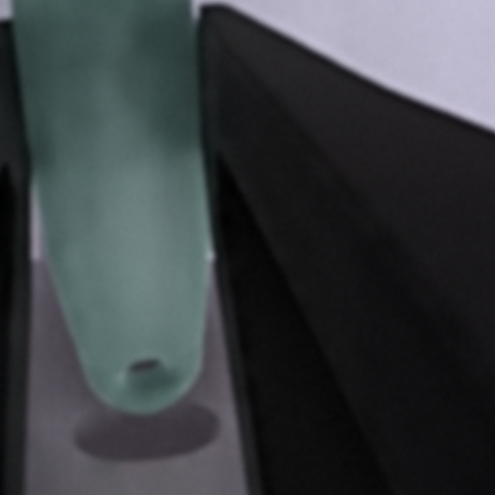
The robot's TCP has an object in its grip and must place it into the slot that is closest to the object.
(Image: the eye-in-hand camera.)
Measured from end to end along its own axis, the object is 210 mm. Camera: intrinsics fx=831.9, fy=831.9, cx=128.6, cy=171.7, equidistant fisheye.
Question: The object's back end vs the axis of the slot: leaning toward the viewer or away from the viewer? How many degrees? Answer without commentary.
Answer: away, 7 degrees

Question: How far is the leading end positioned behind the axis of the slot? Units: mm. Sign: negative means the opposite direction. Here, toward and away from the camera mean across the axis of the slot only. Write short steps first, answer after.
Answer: Leading end at [148, 407], slot at [147, 430]
Gap along the axis ≈ 2.3 mm
Pushed straight in, it lands at [146, 416]
Its miss has a component of 13.2 px away from the viewer
Scale that way ≈ 6.31 px/mm
Offset = 13.2 / 6.31 = 2.1 mm
=> +2.1

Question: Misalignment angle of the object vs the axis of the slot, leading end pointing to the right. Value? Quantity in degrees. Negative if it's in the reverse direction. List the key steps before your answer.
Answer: Leading end at [148, 407]
50 mm back along its center line: [108, 52]
If it were straight, that would be at [212, 96]
The difference has a component of 115.4 px to the left
At about 10.79 px/mm, that's 115.4 / 10.79 = 10.7 mm
Its back end leans asin(10.7 / 50) = 12° that way, so its leading end points to the right
=> +12
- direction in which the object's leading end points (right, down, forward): [0.09, 0.85, 0.52]
